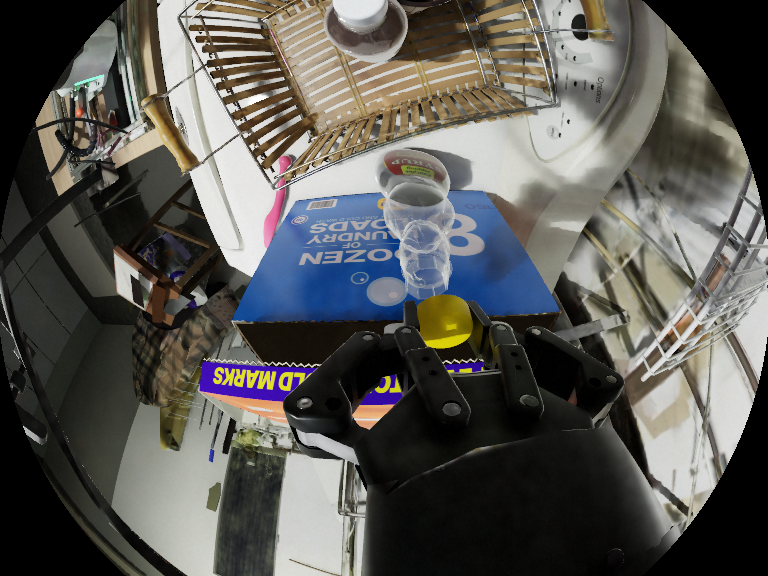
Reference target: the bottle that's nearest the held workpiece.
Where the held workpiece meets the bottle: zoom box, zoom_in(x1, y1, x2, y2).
zoom_in(380, 260, 480, 360)
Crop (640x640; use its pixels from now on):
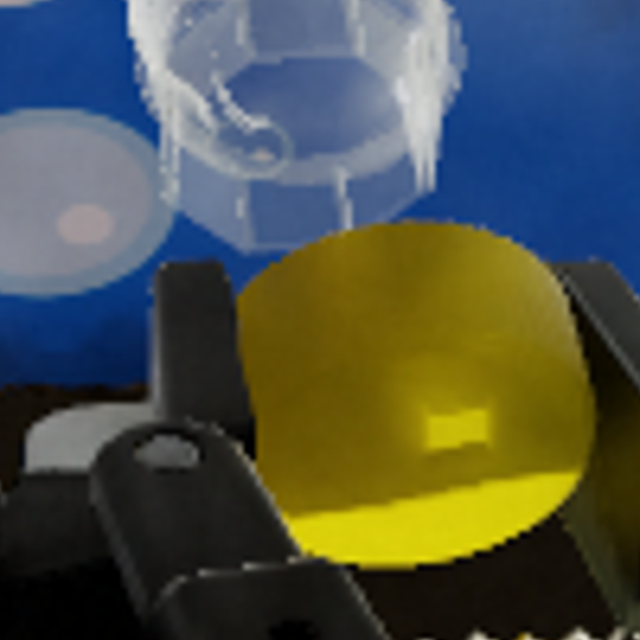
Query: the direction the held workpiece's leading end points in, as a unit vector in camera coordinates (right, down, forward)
[0.01, -0.68, 0.73]
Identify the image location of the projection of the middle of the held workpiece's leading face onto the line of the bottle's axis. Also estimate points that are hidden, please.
x=321, y=300
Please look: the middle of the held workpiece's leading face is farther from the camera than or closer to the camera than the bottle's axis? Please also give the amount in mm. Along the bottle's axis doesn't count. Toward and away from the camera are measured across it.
farther, 8.1 mm
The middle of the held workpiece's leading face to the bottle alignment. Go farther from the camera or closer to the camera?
closer
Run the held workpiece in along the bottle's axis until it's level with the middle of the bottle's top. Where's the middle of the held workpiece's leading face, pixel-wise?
x=370, y=200
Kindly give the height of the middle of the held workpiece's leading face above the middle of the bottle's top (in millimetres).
19.9 mm
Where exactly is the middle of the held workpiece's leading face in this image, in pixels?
x=394, y=344
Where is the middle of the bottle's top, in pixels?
x=301, y=155
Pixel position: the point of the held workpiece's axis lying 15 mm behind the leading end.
x=416, y=466
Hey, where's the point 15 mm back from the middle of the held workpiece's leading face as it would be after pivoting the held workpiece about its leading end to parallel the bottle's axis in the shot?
x=413, y=468
